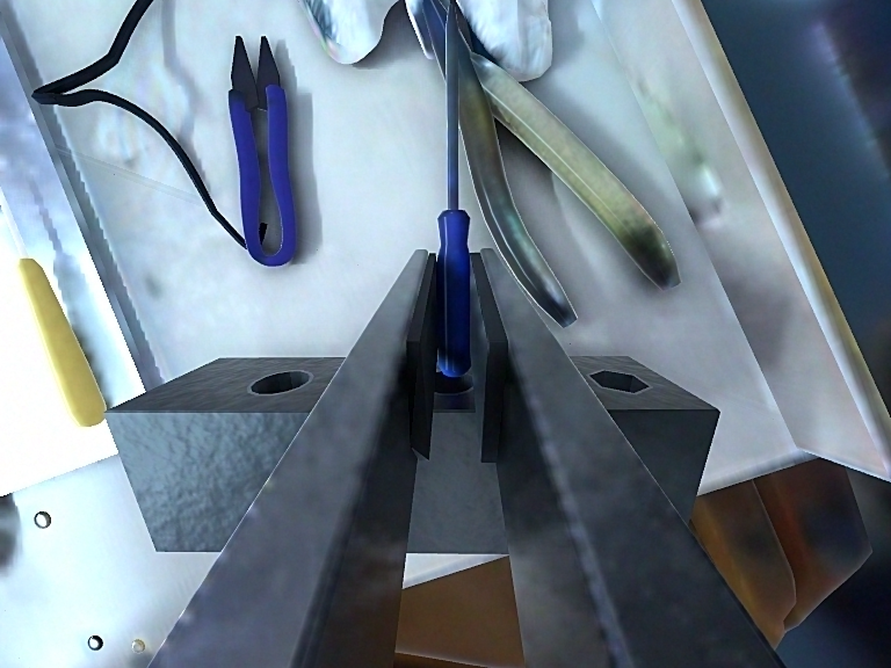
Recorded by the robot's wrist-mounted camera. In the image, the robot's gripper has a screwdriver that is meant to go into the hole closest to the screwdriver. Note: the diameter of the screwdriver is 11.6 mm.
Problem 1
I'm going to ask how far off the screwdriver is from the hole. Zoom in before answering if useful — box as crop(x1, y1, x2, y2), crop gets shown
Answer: crop(340, 210, 550, 420)
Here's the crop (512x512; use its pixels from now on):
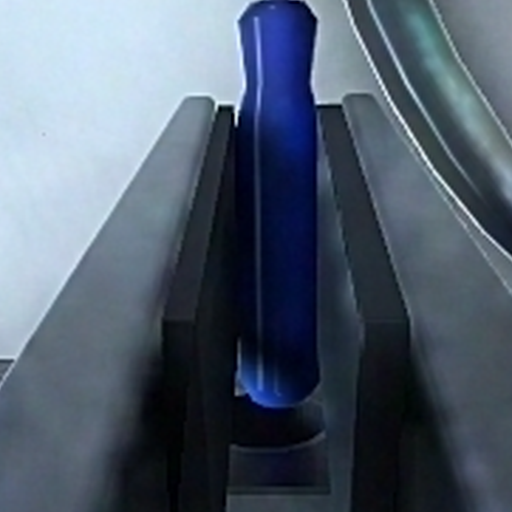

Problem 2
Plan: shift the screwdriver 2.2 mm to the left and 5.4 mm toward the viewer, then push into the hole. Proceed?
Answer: Yes. It's already straight, so go ahead.

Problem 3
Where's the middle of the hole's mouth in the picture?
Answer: (264, 418)

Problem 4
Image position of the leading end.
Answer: (280, 395)

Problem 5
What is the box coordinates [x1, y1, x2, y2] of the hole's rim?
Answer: [199, 392, 328, 448]

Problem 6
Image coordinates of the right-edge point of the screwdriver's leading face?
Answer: (315, 395)

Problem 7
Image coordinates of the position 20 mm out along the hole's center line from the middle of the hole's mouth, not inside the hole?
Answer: (262, 269)

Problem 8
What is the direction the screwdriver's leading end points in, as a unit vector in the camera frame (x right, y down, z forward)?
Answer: [0.01, 0.96, 0.29]

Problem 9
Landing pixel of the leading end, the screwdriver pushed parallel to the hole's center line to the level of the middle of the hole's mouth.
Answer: (280, 401)

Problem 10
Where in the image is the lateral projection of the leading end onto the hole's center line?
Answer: (264, 412)
